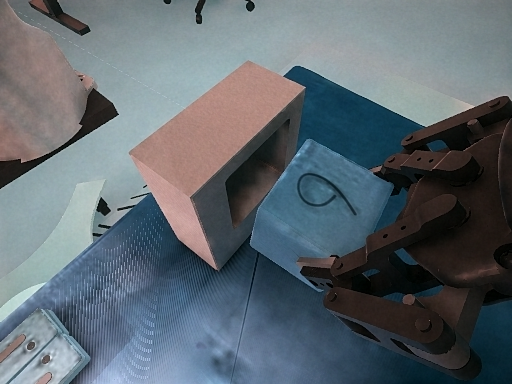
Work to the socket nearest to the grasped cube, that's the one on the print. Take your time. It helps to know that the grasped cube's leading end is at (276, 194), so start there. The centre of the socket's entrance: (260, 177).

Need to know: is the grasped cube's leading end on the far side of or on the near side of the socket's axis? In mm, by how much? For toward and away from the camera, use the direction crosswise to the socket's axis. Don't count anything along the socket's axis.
Can't tell exactly from this view: somewhere between 8.0 mm to the near side and 2.0 mm to the far side. I'd look again from closer, or from another side.

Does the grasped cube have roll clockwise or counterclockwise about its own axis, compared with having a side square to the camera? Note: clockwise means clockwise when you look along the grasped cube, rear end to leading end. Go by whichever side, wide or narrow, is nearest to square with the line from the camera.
Clockwise

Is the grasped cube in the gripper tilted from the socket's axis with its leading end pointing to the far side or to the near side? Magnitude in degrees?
9° to the near side
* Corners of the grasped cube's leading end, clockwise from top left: (308, 135), (289, 184), (248, 245), (256, 209)
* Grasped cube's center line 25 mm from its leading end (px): (304, 211)
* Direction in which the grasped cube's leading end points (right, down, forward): [-0.84, -0.51, 0.18]
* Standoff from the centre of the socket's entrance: 19.5 mm
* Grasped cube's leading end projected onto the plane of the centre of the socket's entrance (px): (256, 181)
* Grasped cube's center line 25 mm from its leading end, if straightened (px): (303, 212)
